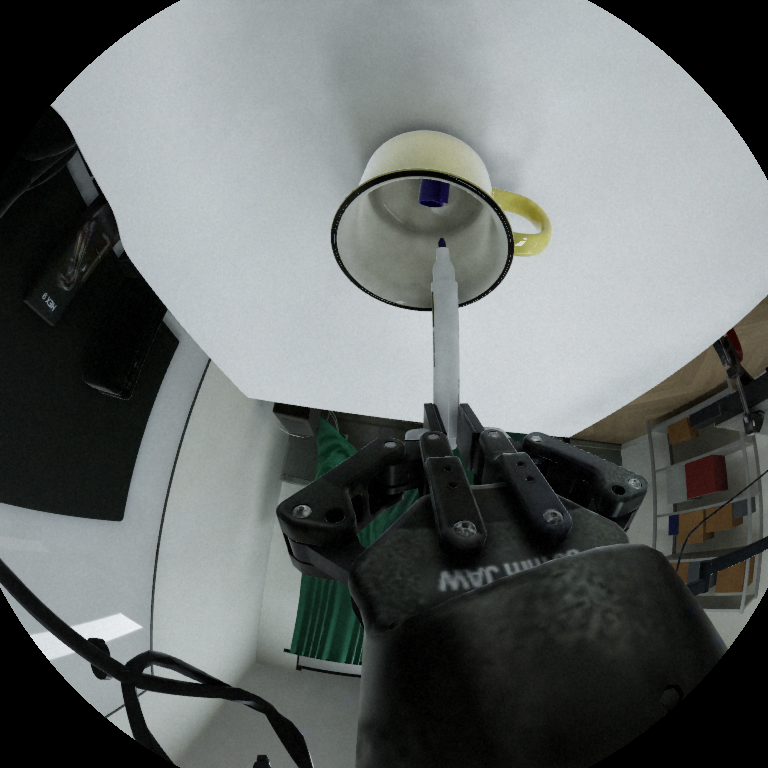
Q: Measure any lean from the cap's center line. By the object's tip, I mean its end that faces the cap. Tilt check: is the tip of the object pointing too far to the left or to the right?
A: left
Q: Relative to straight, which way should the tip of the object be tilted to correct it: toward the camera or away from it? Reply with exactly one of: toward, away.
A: toward
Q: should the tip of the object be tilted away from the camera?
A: no
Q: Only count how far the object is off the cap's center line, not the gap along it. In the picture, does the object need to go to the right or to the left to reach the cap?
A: It needs to go to the left.
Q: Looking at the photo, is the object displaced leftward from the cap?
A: No
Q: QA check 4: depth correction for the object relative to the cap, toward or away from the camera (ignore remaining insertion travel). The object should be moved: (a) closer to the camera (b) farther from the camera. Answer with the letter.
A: b
